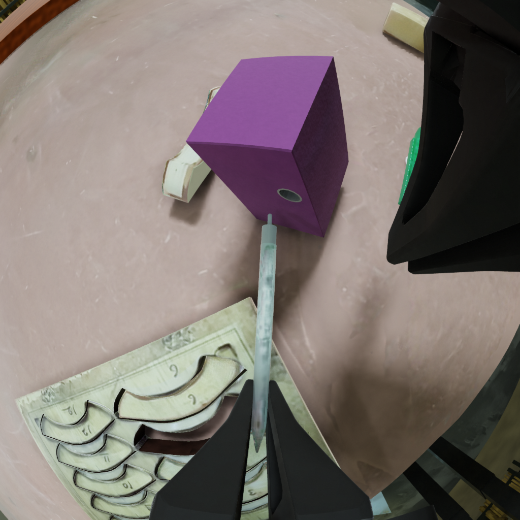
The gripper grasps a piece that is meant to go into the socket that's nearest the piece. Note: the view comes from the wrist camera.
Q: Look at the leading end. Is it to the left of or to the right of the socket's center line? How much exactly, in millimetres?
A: left, 5.3 mm
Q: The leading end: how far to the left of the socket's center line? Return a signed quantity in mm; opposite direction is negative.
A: 5.3
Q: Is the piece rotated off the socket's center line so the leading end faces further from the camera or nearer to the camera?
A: further
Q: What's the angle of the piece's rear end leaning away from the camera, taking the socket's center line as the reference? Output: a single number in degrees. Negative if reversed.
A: -8
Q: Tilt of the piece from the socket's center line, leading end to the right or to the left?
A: left
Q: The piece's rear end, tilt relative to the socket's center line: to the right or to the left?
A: right
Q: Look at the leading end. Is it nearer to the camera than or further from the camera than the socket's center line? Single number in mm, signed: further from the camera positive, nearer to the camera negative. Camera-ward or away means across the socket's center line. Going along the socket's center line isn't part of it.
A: 17.2
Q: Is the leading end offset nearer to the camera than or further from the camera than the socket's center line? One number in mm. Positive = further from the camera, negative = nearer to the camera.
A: 17.2
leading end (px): [269, 213]
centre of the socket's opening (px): [289, 195]
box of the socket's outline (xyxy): [279, 189, 299, 201]
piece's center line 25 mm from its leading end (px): [267, 262]
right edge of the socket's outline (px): [299, 199]
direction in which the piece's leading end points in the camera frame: [0.05, -0.97, 0.23]
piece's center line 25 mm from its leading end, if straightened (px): [251, 259]
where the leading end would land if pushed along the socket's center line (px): [274, 203]
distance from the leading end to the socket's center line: 18.0 mm
